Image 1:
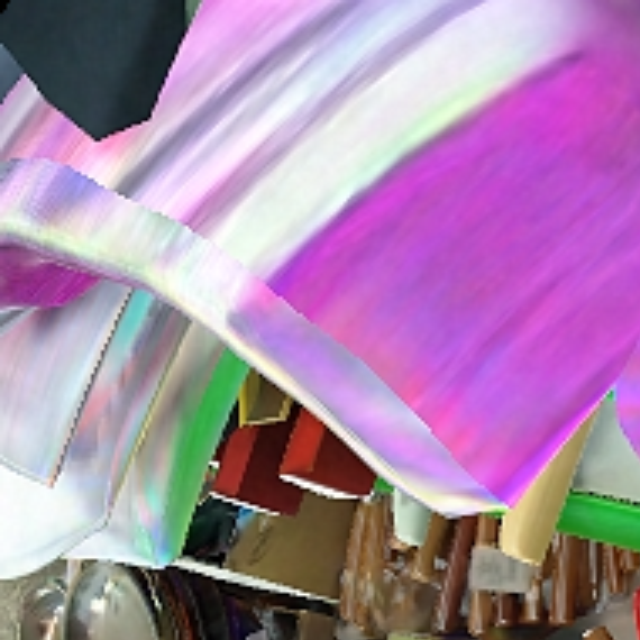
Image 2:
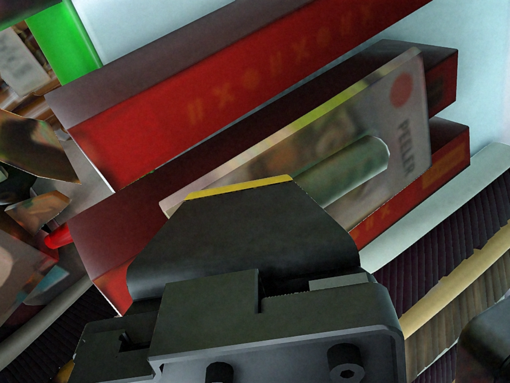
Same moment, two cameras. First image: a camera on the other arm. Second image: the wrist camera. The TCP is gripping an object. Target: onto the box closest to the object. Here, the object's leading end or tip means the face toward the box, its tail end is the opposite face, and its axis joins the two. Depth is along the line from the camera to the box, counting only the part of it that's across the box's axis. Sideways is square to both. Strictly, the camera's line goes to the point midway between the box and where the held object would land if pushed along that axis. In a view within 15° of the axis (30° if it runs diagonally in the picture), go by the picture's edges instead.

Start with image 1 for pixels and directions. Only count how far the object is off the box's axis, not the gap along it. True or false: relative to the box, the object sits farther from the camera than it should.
False
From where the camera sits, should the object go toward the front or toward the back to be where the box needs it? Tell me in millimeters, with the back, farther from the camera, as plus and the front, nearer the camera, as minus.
+1.4 mm
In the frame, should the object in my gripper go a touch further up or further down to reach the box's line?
down
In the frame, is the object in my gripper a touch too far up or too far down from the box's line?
up
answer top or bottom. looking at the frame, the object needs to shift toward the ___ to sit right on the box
bottom
